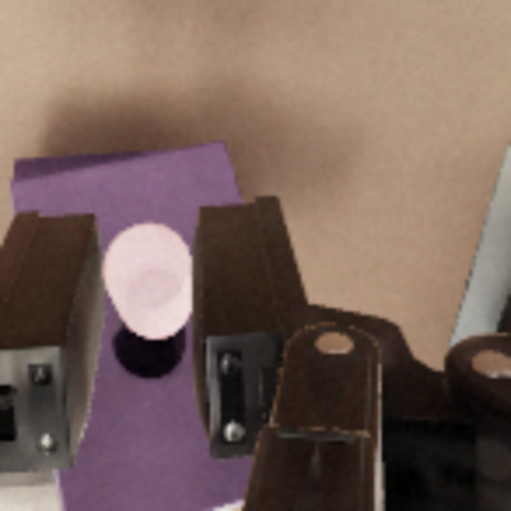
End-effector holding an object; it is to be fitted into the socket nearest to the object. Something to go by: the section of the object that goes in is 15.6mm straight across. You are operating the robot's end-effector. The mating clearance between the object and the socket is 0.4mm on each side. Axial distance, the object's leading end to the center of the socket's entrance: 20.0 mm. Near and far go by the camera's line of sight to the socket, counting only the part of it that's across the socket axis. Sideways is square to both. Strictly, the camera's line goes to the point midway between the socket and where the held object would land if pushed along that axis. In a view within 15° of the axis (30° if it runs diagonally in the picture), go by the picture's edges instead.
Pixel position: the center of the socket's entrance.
(149, 339)
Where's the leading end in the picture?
(155, 298)
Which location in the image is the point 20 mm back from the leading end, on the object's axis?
(150, 280)
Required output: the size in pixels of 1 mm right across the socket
4.5
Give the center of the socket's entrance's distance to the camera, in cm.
21.5 cm
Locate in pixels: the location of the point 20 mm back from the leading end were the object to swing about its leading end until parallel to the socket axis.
(167, 268)
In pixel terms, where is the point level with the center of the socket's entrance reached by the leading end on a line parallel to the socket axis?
(145, 324)
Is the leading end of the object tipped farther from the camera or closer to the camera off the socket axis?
Farther
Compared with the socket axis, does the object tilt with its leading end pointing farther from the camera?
Yes
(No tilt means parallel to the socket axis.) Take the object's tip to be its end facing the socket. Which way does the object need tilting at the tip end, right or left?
Left
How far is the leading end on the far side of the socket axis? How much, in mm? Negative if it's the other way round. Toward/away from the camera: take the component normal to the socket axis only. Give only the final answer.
+3
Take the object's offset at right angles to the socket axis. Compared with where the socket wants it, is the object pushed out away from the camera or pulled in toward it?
Pushed out
